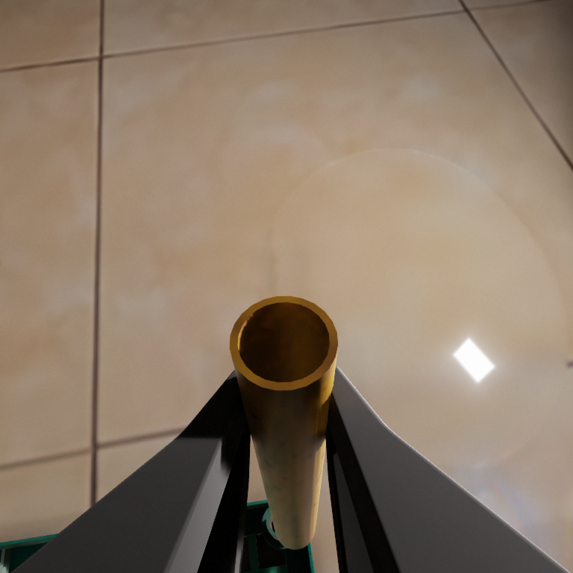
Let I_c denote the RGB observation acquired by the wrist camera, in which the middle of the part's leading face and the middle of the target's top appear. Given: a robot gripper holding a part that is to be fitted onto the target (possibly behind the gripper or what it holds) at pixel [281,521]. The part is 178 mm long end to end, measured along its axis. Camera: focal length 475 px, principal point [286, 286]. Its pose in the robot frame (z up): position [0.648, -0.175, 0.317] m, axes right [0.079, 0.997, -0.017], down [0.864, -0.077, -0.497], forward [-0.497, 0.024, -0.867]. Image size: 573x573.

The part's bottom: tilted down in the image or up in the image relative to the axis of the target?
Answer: Down

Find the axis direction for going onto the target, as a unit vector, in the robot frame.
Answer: [0.00, 0.00, -1.00]

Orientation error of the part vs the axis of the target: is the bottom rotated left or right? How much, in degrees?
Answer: 0°

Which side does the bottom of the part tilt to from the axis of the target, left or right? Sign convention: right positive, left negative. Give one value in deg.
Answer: 0

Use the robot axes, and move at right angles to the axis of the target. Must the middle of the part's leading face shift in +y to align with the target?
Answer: No

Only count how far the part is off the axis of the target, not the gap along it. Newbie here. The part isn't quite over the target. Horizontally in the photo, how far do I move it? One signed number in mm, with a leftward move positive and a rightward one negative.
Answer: +7.1 mm

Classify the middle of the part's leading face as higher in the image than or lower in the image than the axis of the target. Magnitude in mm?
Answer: Lower, 3.2 mm

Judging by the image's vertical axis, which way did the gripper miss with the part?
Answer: Down

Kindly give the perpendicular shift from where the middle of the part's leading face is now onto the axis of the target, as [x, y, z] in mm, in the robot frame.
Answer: [-3.8, -6.8, 0.0]

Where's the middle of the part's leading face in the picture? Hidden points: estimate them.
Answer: [295, 526]

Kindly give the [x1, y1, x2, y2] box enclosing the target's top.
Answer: [266, 505, 296, 538]

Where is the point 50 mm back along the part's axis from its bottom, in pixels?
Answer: [293, 502]

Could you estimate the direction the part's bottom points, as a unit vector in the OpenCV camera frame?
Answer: [0.03, 0.59, 0.80]

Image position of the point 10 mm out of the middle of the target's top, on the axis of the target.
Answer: [280, 520]

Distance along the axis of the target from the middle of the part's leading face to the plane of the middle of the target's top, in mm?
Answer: Can't tell exactly from nearly end-on: about 4 to 32 mm. A side view would settle it.

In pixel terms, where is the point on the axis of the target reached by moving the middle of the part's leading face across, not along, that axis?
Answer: [280, 519]

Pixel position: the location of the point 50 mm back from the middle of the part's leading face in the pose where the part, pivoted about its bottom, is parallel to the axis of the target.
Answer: [294, 519]

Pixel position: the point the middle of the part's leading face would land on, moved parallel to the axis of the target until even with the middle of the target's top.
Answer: [295, 528]
